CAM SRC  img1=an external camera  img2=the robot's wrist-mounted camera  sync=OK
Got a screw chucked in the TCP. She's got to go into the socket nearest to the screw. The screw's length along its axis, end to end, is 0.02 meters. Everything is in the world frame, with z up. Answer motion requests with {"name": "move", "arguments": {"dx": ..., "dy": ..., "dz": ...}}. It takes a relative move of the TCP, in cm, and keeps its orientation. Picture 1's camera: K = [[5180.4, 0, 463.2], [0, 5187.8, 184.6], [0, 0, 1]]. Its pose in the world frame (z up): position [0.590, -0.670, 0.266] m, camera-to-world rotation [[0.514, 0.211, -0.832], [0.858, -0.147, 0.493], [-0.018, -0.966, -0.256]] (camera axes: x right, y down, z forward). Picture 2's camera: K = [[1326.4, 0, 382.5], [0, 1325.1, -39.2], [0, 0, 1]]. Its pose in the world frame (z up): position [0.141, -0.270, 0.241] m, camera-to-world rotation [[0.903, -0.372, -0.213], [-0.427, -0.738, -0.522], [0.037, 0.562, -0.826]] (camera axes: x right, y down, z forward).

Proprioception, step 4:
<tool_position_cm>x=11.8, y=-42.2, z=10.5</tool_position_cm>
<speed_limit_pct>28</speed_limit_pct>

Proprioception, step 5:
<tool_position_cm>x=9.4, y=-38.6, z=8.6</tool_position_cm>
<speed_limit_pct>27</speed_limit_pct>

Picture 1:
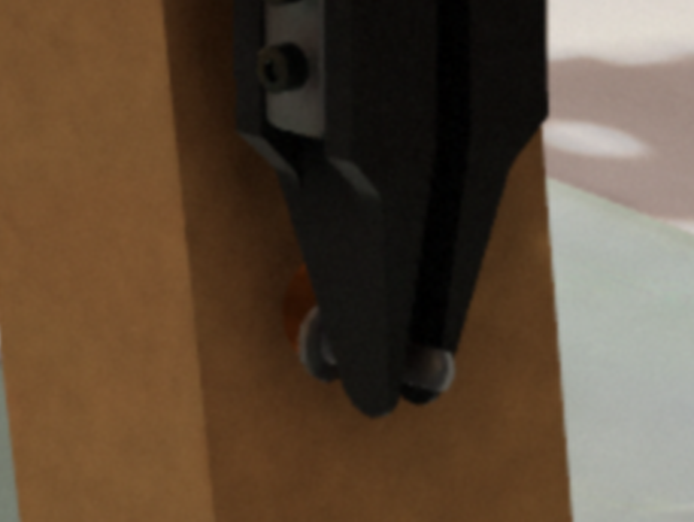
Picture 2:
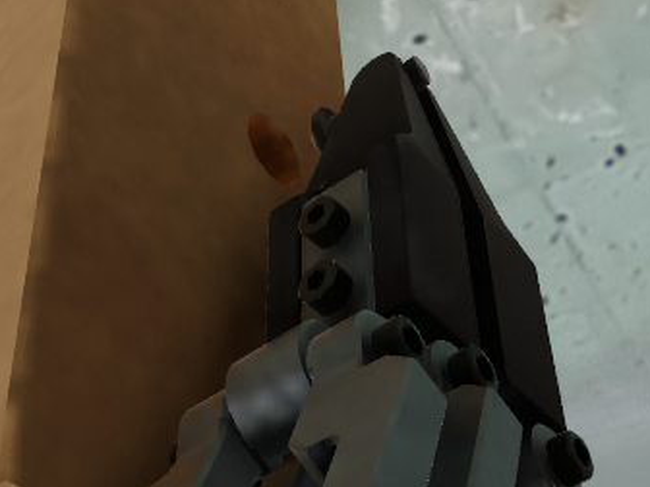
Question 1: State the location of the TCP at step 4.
x=11.8, y=-42.2, z=10.5
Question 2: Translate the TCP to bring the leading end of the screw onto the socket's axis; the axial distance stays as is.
{"name": "move", "arguments": {"dx": -0.1, "dy": 0.5, "dz": 0.2}}
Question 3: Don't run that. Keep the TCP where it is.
{"name": "move", "arguments": {"dx": 0.0, "dy": 0.0, "dz": 0.0}}
